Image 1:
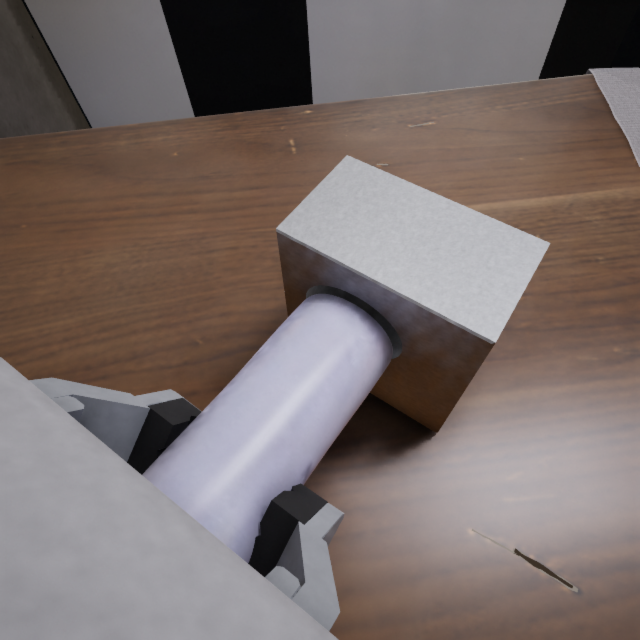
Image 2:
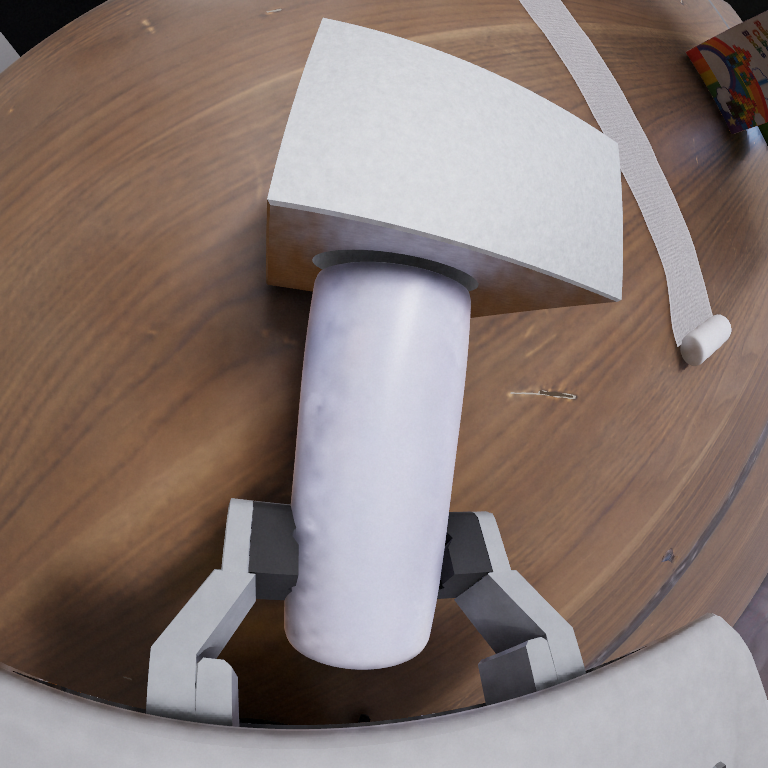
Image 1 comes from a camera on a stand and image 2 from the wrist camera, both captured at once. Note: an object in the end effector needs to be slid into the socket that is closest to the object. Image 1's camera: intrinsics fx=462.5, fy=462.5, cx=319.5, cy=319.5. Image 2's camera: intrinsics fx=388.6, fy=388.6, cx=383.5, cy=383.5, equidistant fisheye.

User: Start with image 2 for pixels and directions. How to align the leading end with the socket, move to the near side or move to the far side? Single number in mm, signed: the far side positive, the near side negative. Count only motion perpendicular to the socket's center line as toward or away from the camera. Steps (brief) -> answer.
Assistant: Image 2: leading end at (394, 285), socket at (396, 274)
Image 1: leading end at (347, 329), socket at (352, 323)
Let g be the gap along the axis, d the offset away from image 2's camera, and s the offset to the right in image 2
s ≈ 0.0 mm
In image 2 it looks 2.6 mm out along the axis: 0.97 g + 0.23 d = 2.6
In image 1 it looks 0.0 mm across the axis (right is positive): 0.54 d + 0.84 s = 0.0
Solving: g = 2.7 mm, d = 0.0 mm
Answer: 0.0

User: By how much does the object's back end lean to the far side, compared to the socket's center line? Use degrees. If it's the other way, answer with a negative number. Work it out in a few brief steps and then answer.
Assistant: Leading end at (394, 285)
50 mm back along its center line: (370, 511)
If it were straight, that would be at (363, 503)
The difference has a component of 8.3 px to the near side
At about 1.58 px/mm, that's 8.3 / 1.58 = 5.3 mm
Its back end leans asin(5.3 / 50) = 6° that way, so its leading end points to the far side
Answer: -6

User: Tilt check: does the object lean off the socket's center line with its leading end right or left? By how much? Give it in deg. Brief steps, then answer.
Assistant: Leading end at (394, 285)
50 mm back along its center line: (370, 511)
If it were straight, that would be at (363, 503)
The difference has a component of 7.5 px right
At about 4.45 px/mm, that's 7.5 / 4.45 = 1.7 mm
Its back end leans asin(1.7 / 50) = 2° that way, so its leading end points left
Answer: 2 deg left
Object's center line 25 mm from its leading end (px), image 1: (304, 383)
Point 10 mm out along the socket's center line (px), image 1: (335, 345)
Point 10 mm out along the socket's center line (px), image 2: (390, 317)
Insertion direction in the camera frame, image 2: [0.14, -0.99, -0.05]
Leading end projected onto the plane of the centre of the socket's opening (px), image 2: (396, 274)
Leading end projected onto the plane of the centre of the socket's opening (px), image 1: (352, 323)
